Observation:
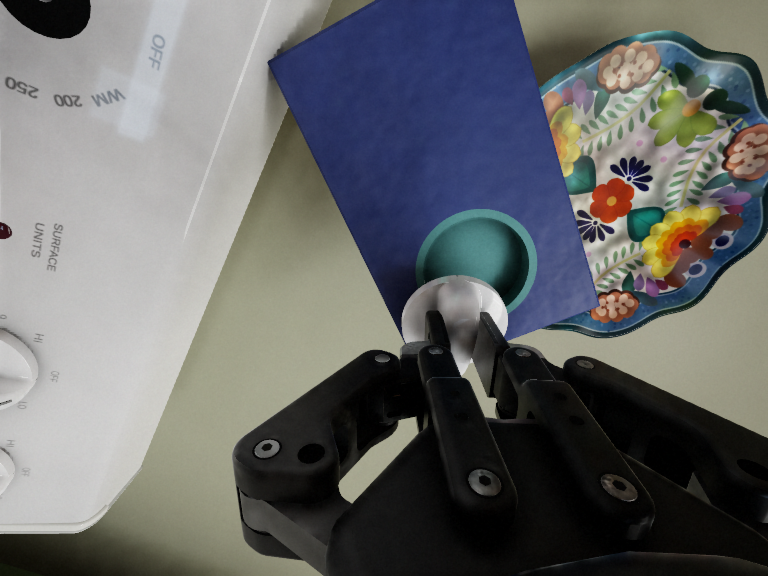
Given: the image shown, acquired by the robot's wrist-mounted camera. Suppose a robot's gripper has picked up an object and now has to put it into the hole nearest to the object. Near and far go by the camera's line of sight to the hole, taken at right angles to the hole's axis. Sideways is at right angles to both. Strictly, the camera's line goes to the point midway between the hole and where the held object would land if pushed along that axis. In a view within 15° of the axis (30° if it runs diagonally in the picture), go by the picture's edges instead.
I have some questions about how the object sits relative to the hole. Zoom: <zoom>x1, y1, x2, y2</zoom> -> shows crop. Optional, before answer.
<zoom>300, 140, 620, 460</zoom>
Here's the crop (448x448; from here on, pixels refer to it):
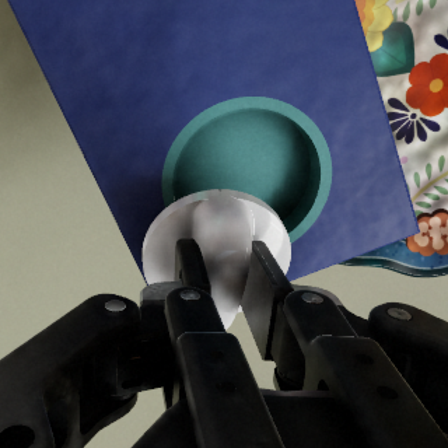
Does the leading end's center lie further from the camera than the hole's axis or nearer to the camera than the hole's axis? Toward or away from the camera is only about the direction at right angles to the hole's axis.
Further
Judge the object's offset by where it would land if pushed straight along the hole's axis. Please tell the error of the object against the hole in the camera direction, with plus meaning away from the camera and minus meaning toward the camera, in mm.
+14.4 mm
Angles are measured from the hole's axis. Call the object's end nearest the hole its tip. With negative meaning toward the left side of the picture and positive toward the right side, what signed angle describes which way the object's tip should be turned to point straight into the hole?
-5°
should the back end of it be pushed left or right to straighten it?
right
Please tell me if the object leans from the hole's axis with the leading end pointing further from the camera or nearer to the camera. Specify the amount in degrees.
9 deg nearer
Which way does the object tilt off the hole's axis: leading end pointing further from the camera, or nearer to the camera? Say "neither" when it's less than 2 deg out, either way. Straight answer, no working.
Nearer
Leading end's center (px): (213, 252)
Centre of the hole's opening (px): (246, 182)
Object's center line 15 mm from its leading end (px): (220, 279)
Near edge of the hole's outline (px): (213, 118)
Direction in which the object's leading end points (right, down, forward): [0.01, -0.50, 0.87]
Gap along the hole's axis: 9.2 mm
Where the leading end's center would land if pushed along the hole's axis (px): (209, 242)
